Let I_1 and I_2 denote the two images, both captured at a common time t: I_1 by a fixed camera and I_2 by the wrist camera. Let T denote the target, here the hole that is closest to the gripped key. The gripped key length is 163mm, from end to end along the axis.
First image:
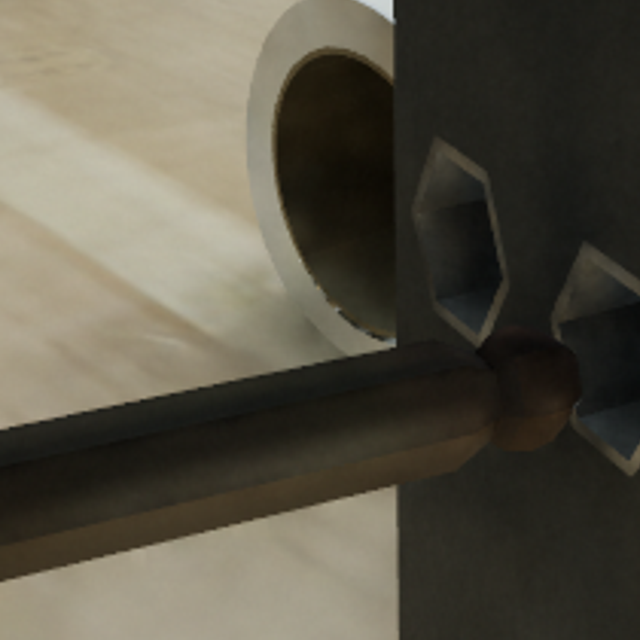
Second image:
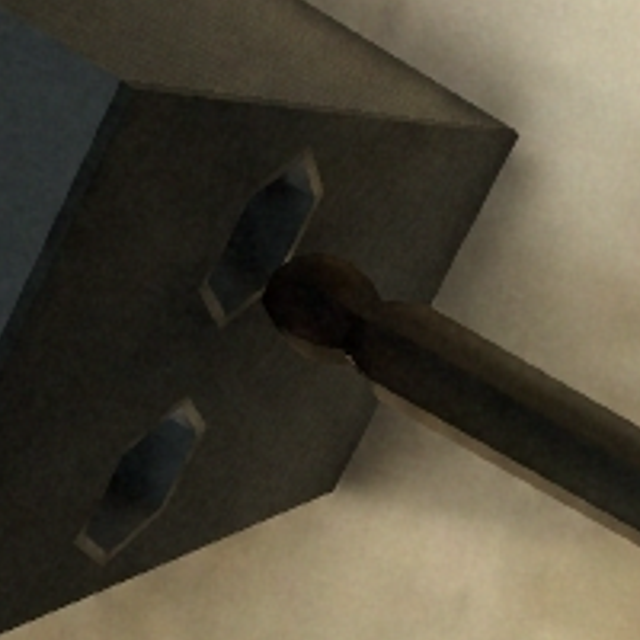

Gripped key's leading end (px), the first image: [563, 379]
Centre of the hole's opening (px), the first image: [608, 361]
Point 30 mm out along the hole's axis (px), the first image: [253, 459]
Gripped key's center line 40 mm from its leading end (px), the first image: [80, 486]
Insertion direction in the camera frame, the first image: [0.87, -0.29, 0.41]
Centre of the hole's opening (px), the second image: [264, 238]
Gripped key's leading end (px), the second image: [282, 284]
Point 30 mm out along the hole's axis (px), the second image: [597, 432]
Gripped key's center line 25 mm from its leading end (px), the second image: [552, 440]
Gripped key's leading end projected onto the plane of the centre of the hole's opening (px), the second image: [259, 271]
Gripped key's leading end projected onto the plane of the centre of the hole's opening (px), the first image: [584, 373]

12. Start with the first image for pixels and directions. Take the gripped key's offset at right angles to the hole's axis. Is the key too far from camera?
Yes

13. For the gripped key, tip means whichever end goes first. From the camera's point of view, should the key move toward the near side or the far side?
Toward the near side.

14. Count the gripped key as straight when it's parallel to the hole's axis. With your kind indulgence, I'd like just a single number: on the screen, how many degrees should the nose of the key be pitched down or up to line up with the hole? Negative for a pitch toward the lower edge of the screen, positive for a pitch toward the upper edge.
+3°

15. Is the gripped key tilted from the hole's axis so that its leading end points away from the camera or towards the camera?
Away

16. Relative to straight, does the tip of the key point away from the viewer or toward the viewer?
away
